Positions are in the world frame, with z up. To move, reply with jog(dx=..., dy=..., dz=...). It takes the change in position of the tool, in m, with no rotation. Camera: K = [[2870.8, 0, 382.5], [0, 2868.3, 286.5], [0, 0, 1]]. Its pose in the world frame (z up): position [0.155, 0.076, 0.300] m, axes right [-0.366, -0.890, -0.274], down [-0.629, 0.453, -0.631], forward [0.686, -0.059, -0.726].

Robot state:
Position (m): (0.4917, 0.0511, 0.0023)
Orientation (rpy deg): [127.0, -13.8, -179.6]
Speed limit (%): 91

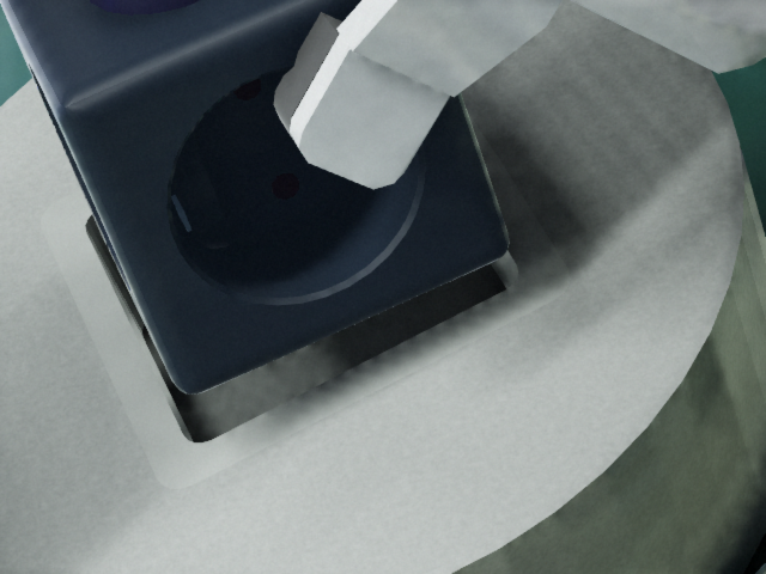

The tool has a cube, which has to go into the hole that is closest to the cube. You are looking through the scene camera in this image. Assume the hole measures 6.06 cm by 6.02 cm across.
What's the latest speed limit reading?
91%
